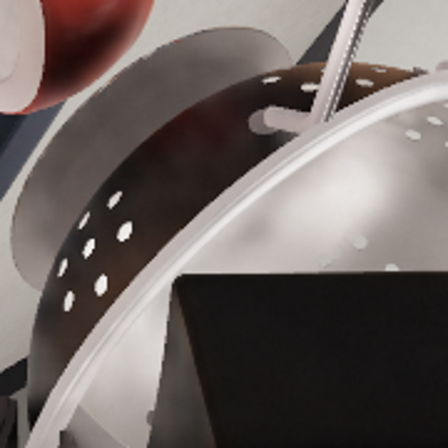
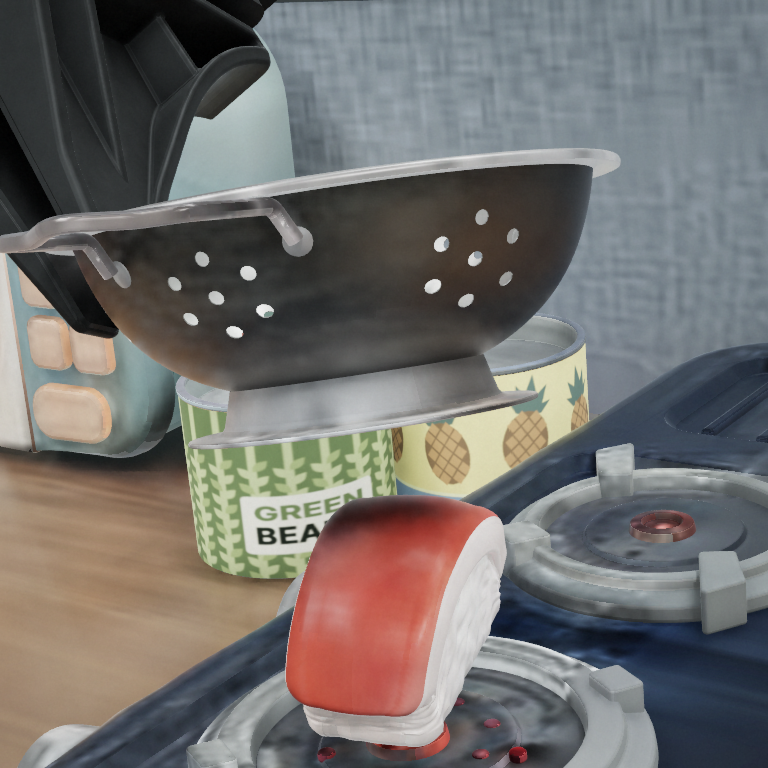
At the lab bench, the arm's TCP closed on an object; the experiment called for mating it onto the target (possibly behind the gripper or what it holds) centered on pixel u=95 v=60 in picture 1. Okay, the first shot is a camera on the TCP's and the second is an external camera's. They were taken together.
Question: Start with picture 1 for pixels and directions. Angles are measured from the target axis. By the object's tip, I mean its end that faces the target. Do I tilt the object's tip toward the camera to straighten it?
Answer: Yes.

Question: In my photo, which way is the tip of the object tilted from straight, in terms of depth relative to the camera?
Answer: Away from the camera

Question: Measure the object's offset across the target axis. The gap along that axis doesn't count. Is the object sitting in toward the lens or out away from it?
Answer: out

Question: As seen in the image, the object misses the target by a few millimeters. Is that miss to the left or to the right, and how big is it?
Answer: To the left, 3 mm

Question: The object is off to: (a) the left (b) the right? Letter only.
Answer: a
